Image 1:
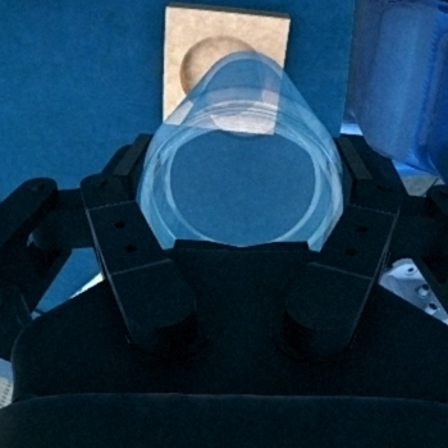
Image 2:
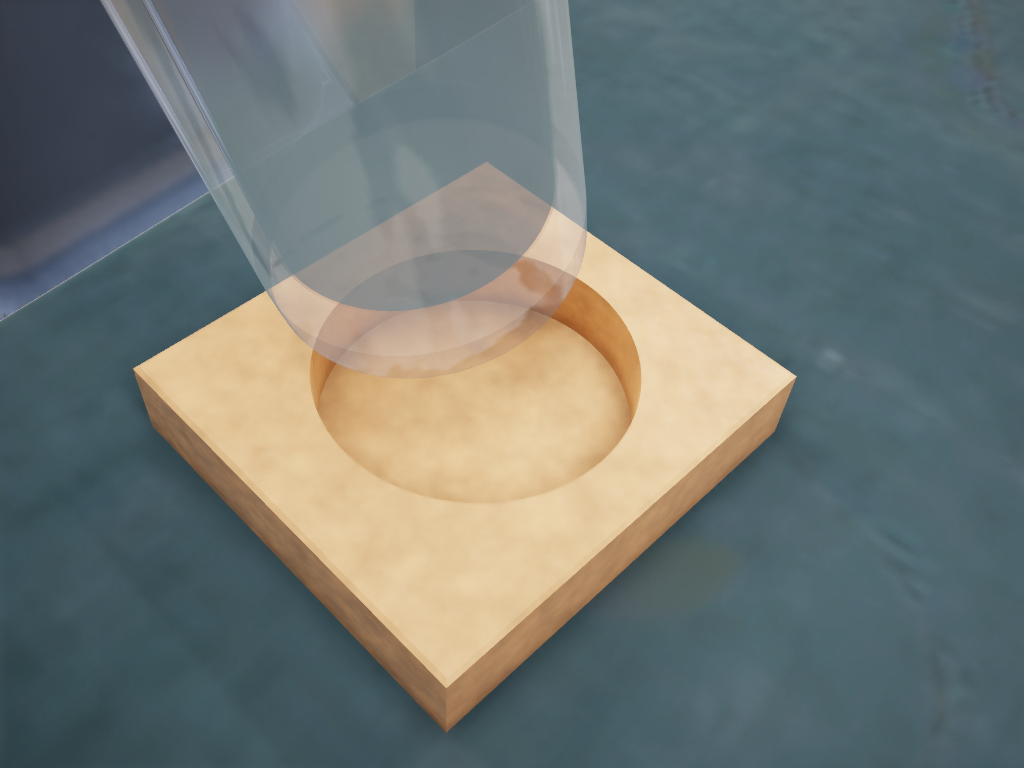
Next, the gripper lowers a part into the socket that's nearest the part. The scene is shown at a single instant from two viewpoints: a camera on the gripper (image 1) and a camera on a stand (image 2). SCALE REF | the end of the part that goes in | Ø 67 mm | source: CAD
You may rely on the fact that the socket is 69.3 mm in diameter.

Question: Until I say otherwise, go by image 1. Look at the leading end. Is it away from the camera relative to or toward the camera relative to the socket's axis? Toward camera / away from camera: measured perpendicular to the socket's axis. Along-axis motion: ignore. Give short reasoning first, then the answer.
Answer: Image 1: leading end at [246, 94], socket at [222, 77]
Image 2: leading end at [426, 240], socket at [477, 364]
Let g be the gap along the axis, d the offset away from image 1's camera, and s the offset to the right in image 1
s ≈ 20.1 mm
In image 1 it looks 8.7 mm out along the axis: 0.39 g + 0.92 d - 0.08 s = 8.7
In image 2 it looks 25.1 mm out along the axis: 0.65 g + 0.52 d + 0.55 s = 25.1
Solving: g = 19.1 mm, d = 3.1 mm
So: away

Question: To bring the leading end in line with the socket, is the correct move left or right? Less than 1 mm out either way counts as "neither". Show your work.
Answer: Leading end at [246, 94], socket at [222, 77]
Gap along the axis ≈ 18.8 mm
Pushed straight in, it lands at [246, 84]
Its miss has a component of 25.2 px right
Scale that way ≈ 1.25 px/mm
Offset = 25.2 / 1.25 = 20.2 mm
So: left

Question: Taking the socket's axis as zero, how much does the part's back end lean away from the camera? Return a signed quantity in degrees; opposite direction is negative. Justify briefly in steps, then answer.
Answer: If it were straight, the part would be seen about 25° from end-on
It's seen about 11° from end-on
Its back end leans 25 - 11 = 14° toward the camera, so its leading end points away from the camera
So: -14
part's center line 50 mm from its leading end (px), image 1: [245, 109]
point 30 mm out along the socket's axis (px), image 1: [219, 93]
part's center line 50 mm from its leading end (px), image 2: [369, 58]
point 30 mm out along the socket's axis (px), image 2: [481, 260]
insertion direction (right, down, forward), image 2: [-0.05, 0.64, 0.77]
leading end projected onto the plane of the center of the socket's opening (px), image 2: [427, 303]
